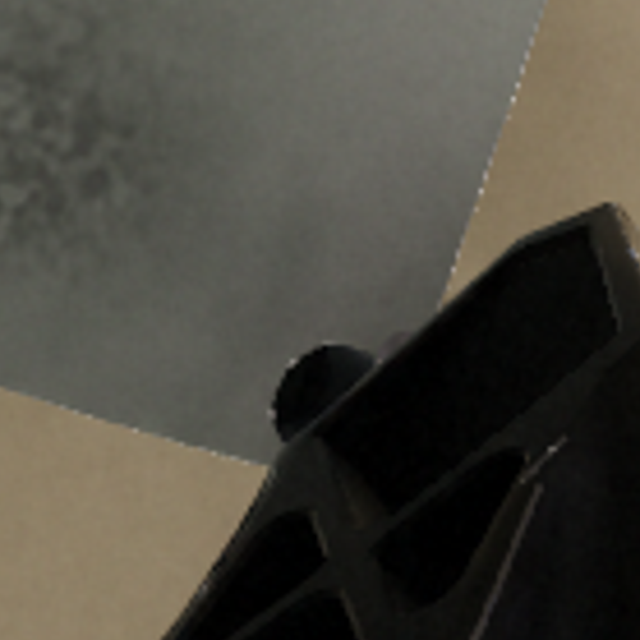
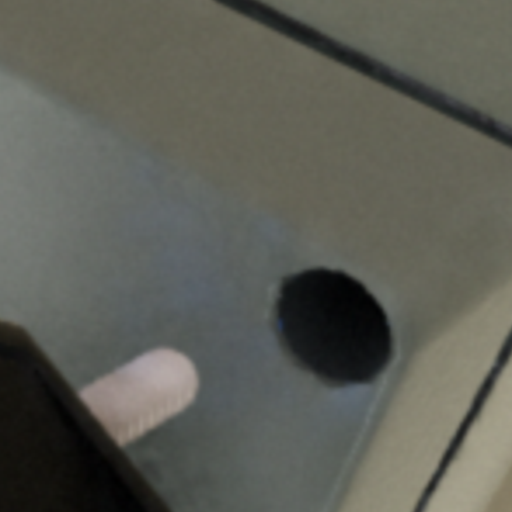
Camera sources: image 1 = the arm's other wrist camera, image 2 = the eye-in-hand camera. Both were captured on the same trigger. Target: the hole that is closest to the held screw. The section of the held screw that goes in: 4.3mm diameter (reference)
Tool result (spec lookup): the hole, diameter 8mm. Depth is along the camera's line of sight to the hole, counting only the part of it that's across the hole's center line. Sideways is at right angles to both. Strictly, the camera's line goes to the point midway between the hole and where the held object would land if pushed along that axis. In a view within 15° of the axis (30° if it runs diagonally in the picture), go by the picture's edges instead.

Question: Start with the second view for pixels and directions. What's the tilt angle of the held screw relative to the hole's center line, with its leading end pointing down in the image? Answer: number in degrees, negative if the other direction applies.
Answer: 5
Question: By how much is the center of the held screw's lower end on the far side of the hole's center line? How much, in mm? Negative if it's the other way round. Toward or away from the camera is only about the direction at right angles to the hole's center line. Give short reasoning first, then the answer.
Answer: The second view: leading end at (176, 374), hole at (328, 329)
The first view: leading end at (398, 362), hole at (333, 406)
Let g be the gap along the axis, d the offset away from the second view's camera, and s the offset downward in the second view
s ≈ -3.6 mm
In the second view it looks 8.7 mm out along the axis: 0.65 g + 0.76 d + 0.02 s = 8.7
In the first view it looks 1.9 mm out along the axis: 0.49 g - 0.86 d - 0.16 s = 1.9
Solving: g = 9.2 mm, d = 3.7 mm
Answer: 3.7
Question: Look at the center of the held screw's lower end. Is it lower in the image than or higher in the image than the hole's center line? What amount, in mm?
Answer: Higher, 3.6 mm
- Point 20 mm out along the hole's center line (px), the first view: (490, 496)
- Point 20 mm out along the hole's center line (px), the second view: (142, 478)
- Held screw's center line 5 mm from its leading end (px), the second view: (124, 404)
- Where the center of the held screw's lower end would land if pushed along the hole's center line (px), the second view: (257, 313)
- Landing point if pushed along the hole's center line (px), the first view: (333, 329)
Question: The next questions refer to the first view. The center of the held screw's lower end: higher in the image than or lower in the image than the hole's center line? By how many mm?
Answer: Higher, 4.4 mm
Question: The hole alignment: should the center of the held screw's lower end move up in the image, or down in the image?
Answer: Down
